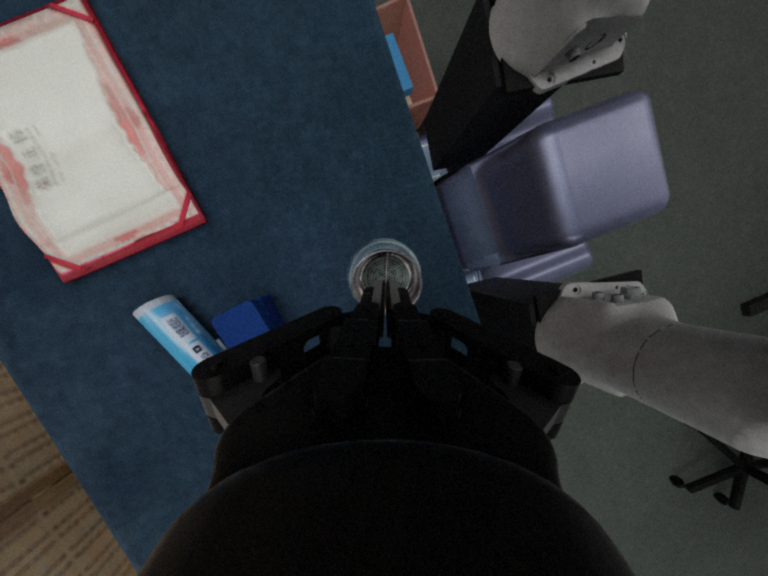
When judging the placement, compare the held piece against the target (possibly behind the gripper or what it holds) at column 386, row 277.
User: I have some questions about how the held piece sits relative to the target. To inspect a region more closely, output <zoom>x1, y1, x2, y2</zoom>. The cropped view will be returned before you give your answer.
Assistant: <zoom>320, 220, 450, 350</zoom>
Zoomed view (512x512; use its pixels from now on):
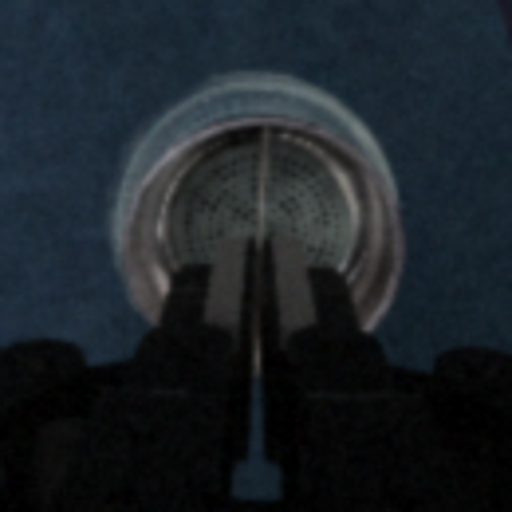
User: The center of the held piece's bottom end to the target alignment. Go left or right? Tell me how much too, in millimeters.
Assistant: Right, 0.9 mm
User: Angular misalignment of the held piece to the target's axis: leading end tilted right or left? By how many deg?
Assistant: Unclear from this view: probably between 0 degrees and 31 degrees right. I'd look again from closer, or from another side.
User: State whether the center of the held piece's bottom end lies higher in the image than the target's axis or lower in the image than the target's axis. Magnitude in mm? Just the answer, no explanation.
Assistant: Lower, 0.1 mm
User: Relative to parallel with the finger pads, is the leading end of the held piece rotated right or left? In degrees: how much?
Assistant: Hard to tell from this view: probably between 26 degrees left and 3 degrees right. I'd look again from closer, or from another side.
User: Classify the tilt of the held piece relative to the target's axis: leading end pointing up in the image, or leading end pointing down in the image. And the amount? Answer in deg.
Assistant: Can't tell exactly from this view: probably between 32 degrees up and 2 degrees up. A closer look or another angle would help.
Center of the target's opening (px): [262, 225]
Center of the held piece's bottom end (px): [262, 228]
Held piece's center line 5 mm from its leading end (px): [262, 237]
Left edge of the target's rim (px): [134, 226]
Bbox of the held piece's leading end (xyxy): [152, 120, 371, 327]
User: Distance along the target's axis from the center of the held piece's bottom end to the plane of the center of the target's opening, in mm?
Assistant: Hard to tell from nearly end-on: roughly 0 to 15 mm. A side view would help.
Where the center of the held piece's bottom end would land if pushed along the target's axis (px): [257, 226]
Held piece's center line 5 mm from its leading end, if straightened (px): [264, 230]
